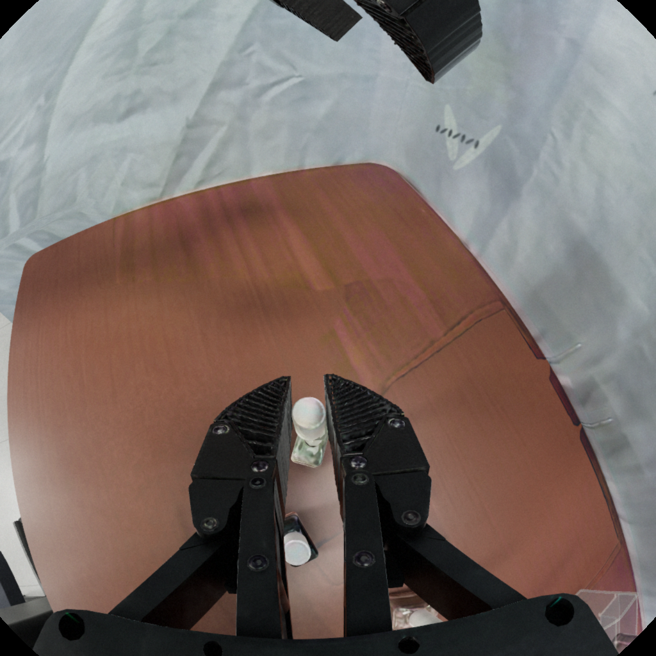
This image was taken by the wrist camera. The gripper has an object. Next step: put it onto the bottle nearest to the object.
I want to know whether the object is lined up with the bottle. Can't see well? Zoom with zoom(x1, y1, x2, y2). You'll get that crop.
zoom(260, 380, 360, 480)
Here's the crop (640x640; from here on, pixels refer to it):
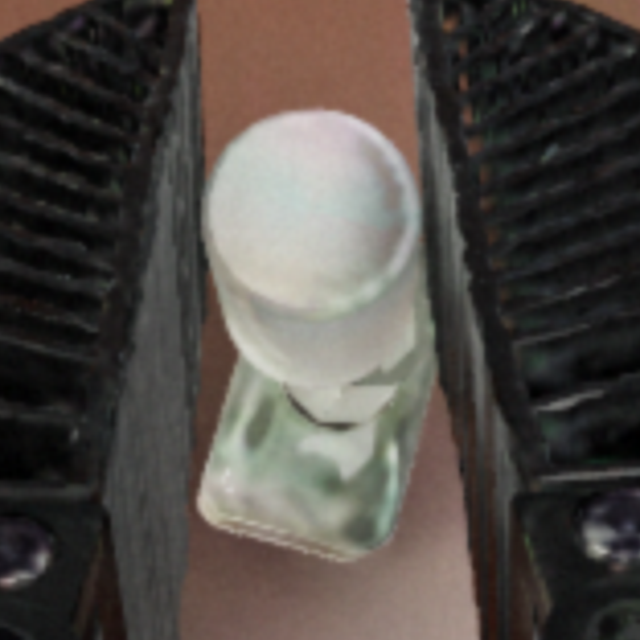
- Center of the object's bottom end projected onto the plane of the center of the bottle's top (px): (304, 325)
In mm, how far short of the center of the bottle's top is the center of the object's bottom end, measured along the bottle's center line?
Unclear when looking along the axis: probably 11 to 31 mm. A side view would help.
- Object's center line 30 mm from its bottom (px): (310, 209)
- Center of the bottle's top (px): (368, 326)
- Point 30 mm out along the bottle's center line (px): (410, 259)
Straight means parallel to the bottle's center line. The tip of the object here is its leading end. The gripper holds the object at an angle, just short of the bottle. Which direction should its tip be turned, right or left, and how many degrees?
Left, 5.7 degrees
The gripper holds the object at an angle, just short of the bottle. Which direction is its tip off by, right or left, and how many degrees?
Right, 5.7 degrees
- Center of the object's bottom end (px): (317, 297)
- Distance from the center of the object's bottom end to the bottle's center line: 6.0 mm
